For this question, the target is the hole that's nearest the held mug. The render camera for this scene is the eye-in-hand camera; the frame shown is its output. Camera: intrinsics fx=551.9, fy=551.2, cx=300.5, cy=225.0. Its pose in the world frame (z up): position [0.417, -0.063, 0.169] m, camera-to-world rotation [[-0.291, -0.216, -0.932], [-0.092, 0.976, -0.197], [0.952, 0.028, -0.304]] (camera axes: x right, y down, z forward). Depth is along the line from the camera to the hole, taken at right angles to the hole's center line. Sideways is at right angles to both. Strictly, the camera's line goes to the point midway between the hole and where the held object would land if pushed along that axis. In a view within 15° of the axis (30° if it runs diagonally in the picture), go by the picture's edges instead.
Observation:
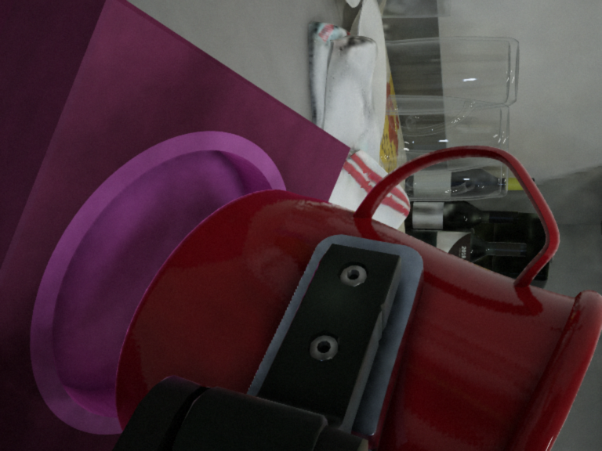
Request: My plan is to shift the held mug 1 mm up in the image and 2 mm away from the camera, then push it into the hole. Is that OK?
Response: No. That move goes the wrong way. Tilt the held mug's rear end 3 degrees toward the camera, pivoting on its leading end. Move the held mug 1 mm up in the image and 2 mm toward the camera. Then guide it straight in.
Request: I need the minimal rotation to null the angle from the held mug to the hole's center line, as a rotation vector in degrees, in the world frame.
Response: [0, 3, -1]
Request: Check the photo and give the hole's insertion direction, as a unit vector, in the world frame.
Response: [-0.20, -0.38, -0.90]
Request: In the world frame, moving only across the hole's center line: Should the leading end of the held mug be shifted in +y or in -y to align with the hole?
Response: -y
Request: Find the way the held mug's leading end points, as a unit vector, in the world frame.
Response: [-0.14, -0.39, -0.91]
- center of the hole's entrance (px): (185, 288)
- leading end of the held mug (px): (227, 318)
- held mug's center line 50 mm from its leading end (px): (382, 415)
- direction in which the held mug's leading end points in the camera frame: [-0.79, -0.37, 0.48]
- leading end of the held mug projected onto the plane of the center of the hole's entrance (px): (187, 293)
